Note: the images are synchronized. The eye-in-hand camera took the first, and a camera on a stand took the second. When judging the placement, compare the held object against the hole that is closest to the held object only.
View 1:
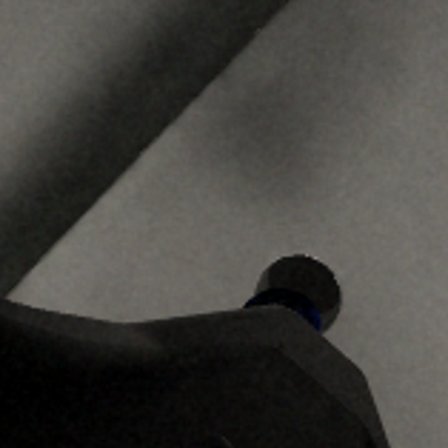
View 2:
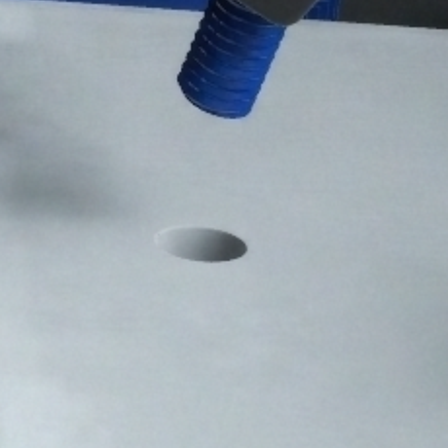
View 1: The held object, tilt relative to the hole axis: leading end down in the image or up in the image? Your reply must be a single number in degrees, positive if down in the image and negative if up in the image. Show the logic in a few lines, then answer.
Leading end at [280, 322]
10 mm back along its center line: [271, 374]
If it were straight, that would be at [269, 342]
The difference has a component of 33.0 px down in the image
At about 10.62 px/mm, that's 33.0 / 10.62 = 3.1 mm
Its tail end leans asin(3.1 / 10) = 18° that way, so its leading end points up in the image
Final answer: -18

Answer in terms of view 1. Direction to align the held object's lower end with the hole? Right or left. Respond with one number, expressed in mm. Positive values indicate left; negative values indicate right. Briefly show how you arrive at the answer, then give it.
Leading end at [280, 322], hole at [297, 297]
Gap along the axis ≈ 15.8 mm
Pushed straight in, it lands at [294, 294]
Its miss has a component of 3.2 px left
Scale that way ≈ 9.42 px/mm
Offset = 3.2 / 9.42 = 0.3 mm
Final answer: -0.3
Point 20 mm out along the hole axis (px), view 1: [279, 333]
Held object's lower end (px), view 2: [213, 95]
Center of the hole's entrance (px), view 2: [201, 242]
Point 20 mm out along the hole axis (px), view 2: [222, 55]
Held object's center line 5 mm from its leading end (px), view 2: [231, 54]
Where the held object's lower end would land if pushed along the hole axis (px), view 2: [196, 242]
